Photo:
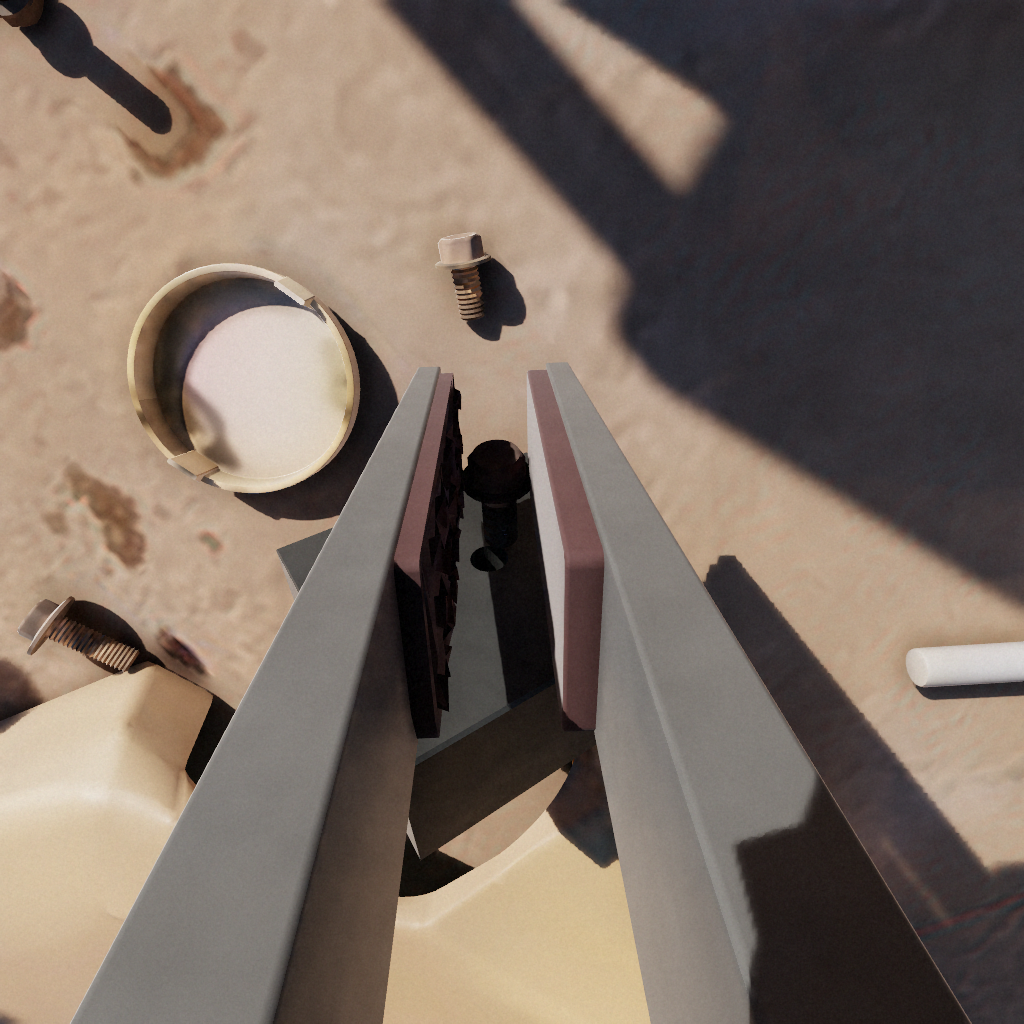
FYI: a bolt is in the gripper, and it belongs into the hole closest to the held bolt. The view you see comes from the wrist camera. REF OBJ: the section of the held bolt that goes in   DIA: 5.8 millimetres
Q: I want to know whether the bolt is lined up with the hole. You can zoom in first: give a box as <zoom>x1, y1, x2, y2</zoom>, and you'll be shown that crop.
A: <zoom>440, 420, 620, 600</zoom>
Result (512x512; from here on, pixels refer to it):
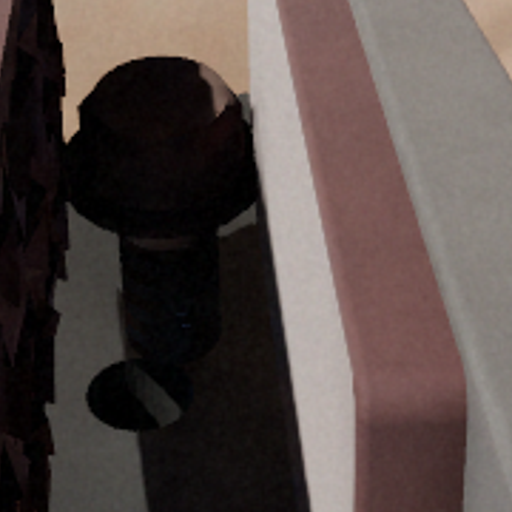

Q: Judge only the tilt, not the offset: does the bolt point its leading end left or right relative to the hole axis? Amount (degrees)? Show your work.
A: Leading end at (174, 336)
10 mm back along its center line: (166, 212)
If it were straight, that would be at (166, 204)
The difference has a component of 0.9 px left
At about 17.53 px/mm, that's 0.9 / 17.53 = 0.1 mm
Its rear end leans asin(0.1 / 10) = 1° that way, so its leading end points right
Answer: 1° right

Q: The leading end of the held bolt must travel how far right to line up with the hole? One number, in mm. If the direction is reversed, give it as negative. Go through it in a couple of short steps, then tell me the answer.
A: Leading end at (174, 336), hole at (139, 393)
Gap along the axis ≈ 2.5 mm
Pushed straight in, it lands at (175, 367)
Its miss has a component of 37.8 px right
Scale that way ≈ 16.37 px/mm
Offset = 37.8 / 16.37 = 2.3 mm
Answer: -2.3

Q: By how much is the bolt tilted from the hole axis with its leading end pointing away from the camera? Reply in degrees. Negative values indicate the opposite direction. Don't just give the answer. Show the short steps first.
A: If it were straight, the bolt would be seen about 49° from end-on
It's seen about 45° from end-on
Its rear end leans 49 - 45 = 4° towards the camera, so its leading end points away from the camera
Answer: +4

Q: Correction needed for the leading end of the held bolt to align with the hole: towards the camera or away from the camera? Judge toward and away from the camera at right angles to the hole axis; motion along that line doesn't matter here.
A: towards

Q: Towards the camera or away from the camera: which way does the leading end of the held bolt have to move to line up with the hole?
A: towards

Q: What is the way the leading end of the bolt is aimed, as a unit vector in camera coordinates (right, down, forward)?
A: [0.03, 0.74, 0.68]

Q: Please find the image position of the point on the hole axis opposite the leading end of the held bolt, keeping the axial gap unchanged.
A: (137, 363)

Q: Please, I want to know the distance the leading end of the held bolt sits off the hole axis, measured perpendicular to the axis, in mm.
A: 3.2
